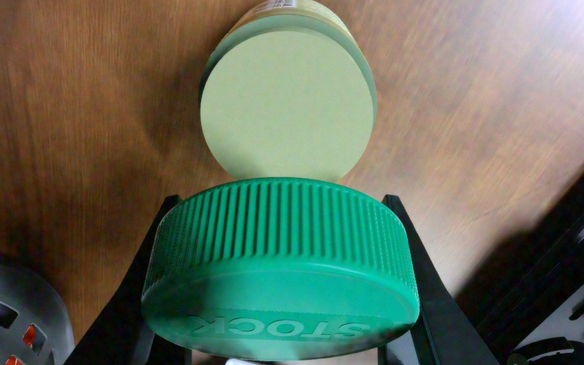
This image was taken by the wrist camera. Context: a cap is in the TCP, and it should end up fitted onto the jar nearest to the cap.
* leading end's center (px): (282, 255)
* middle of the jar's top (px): (286, 124)
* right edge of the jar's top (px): (372, 129)
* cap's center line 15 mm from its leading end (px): (281, 308)
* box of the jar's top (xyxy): [200, 30, 373, 195]
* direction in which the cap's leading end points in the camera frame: [-0.01, -0.79, 0.61]
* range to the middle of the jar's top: 12.9 cm
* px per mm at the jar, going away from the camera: 2.7
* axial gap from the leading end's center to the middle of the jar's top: 44.0 mm
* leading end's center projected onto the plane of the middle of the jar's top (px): (286, 175)

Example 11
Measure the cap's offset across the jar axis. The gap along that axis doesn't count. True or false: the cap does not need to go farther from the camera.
True

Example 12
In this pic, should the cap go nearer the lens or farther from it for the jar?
Nearer

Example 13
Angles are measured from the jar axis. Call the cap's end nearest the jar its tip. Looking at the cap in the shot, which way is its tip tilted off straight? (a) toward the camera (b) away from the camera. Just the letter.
a

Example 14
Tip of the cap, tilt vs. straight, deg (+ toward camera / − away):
18.4°
